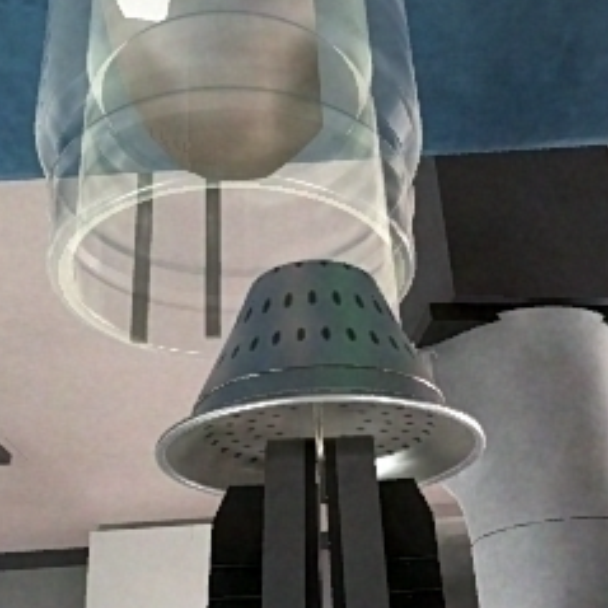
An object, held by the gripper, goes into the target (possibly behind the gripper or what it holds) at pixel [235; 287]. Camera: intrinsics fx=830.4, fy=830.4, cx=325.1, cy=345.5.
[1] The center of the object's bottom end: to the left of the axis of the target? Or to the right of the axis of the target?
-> Right

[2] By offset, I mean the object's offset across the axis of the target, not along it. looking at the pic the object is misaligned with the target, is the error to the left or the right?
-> to the right

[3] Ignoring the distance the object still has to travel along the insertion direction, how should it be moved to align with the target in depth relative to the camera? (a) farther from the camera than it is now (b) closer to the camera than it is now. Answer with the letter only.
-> b

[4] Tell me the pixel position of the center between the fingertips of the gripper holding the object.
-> (323, 510)

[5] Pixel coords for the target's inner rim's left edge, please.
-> (73, 293)

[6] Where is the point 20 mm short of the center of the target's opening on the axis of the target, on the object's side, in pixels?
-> (237, 408)

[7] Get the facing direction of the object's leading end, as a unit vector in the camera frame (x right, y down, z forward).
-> [-0.05, -0.90, 0.44]

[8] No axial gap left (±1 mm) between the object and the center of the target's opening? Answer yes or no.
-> Yes

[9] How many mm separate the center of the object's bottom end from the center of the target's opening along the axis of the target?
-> 0.4 mm

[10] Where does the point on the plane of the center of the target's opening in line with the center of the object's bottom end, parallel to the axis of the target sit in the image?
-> (313, 291)
